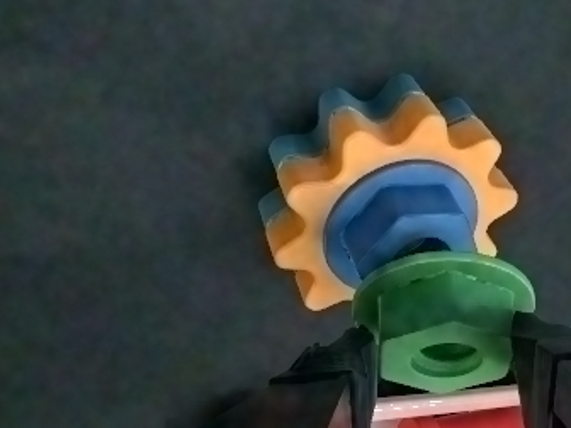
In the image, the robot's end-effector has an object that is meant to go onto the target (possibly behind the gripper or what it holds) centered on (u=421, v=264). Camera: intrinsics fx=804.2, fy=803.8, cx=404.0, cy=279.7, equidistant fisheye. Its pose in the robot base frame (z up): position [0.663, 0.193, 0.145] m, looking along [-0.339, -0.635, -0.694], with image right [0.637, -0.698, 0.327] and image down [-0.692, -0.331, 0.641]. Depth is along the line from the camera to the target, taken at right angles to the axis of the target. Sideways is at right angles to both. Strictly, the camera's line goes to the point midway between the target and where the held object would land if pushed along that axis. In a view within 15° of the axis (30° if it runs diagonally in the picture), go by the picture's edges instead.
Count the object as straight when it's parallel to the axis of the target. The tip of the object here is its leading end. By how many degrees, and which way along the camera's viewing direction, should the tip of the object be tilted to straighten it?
6° away from the camera

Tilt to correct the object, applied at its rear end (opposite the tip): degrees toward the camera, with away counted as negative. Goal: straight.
6°

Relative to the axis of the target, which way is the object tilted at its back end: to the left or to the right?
Left

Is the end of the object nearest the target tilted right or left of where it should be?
right

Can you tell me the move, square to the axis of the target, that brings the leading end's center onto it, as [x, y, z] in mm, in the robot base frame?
[-0.3, -0.2, 0.0]

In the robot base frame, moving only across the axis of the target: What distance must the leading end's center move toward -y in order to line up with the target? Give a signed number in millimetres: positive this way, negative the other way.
0

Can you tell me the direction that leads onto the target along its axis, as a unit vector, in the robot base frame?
[0.00, 0.00, -1.00]

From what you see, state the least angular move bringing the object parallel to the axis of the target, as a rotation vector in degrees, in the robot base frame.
[4, 21, 0]
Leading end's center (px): (443, 303)
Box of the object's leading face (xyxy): [351, 248, 534, 348]
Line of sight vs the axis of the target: 46°
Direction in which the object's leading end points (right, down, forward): [-0.02, -0.82, 0.56]
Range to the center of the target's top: 16.0 cm
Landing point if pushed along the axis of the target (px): (421, 262)
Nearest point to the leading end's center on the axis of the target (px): (443, 304)
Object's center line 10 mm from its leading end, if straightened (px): (463, 339)
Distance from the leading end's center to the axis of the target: 0 mm
